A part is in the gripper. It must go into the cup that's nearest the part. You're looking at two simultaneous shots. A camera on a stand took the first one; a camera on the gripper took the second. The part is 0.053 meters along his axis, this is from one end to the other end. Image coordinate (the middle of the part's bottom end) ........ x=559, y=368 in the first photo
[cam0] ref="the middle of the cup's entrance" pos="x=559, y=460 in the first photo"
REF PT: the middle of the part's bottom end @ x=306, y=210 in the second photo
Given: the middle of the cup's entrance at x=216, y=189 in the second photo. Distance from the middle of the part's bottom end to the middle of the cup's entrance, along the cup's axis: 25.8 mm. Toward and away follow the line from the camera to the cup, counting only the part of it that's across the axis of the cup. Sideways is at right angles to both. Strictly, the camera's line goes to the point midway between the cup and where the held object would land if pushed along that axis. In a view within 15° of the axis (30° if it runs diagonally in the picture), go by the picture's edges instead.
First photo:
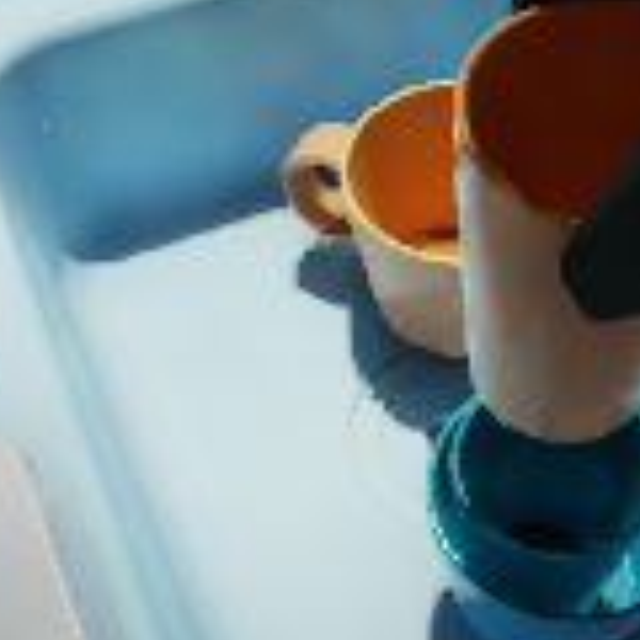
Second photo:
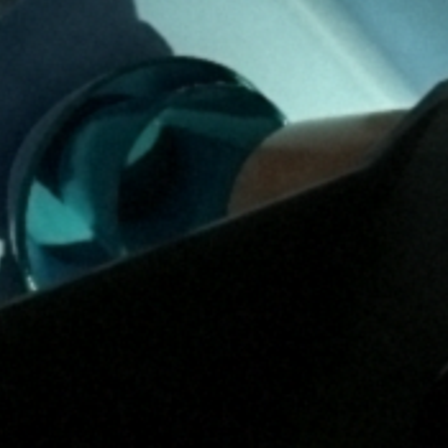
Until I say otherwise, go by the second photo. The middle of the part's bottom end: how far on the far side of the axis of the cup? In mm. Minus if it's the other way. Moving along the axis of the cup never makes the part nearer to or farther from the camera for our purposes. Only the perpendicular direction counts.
4

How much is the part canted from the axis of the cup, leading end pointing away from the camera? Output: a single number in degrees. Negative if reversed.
1

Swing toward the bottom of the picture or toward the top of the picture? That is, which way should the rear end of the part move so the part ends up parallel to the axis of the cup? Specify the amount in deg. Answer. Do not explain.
1° up
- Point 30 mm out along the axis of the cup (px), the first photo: x=581, y=362
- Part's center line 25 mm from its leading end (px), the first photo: x=583, y=263
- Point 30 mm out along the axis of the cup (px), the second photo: x=303, y=213
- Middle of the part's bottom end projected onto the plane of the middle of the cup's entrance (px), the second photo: x=232, y=190
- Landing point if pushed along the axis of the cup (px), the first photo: x=542, y=451

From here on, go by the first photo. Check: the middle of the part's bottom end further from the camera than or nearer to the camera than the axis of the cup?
Further

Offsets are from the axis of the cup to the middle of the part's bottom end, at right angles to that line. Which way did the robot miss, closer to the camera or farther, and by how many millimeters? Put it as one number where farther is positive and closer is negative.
+1 mm
